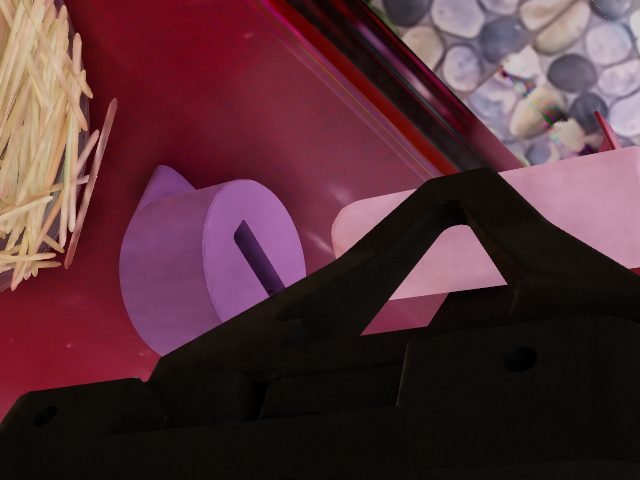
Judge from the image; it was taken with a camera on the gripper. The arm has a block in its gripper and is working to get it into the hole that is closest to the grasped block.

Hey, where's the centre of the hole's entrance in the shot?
(260, 264)
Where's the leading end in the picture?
(340, 257)
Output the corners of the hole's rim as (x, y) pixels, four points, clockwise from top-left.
(243, 218), (286, 289), (277, 308), (232, 237)
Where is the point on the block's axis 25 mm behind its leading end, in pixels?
(444, 239)
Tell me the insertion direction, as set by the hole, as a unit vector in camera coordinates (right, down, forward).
[-0.86, 0.17, 0.49]
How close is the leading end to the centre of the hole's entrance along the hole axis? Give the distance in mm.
27 mm
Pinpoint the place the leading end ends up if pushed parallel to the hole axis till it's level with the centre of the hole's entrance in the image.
(244, 274)
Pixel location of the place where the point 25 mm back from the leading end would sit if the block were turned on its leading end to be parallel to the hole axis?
(442, 239)
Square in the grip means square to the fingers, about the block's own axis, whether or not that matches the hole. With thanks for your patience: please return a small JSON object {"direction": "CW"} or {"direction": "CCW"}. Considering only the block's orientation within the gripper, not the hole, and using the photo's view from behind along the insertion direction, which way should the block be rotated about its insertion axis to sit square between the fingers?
{"direction": "CCW"}
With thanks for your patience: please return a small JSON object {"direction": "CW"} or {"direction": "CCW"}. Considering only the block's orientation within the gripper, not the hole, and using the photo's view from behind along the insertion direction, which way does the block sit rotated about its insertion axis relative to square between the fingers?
{"direction": "CW"}
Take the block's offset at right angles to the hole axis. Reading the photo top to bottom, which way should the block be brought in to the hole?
Toward the top
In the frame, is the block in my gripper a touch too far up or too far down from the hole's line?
down
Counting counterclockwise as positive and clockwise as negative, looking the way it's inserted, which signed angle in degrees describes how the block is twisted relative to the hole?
-7°
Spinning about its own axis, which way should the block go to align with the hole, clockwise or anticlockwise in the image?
It should go anticlockwise.
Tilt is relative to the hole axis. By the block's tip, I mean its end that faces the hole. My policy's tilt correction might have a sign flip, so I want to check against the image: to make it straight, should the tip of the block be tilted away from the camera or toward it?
The tip should be tilted away from the camera.
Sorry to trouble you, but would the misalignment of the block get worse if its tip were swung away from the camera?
No
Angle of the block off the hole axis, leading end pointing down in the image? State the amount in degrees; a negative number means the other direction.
-1
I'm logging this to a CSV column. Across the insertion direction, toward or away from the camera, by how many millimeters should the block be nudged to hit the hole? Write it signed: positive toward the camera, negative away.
-8
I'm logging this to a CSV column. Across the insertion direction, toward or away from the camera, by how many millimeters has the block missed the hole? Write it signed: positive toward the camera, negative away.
8
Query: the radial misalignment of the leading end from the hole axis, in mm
8
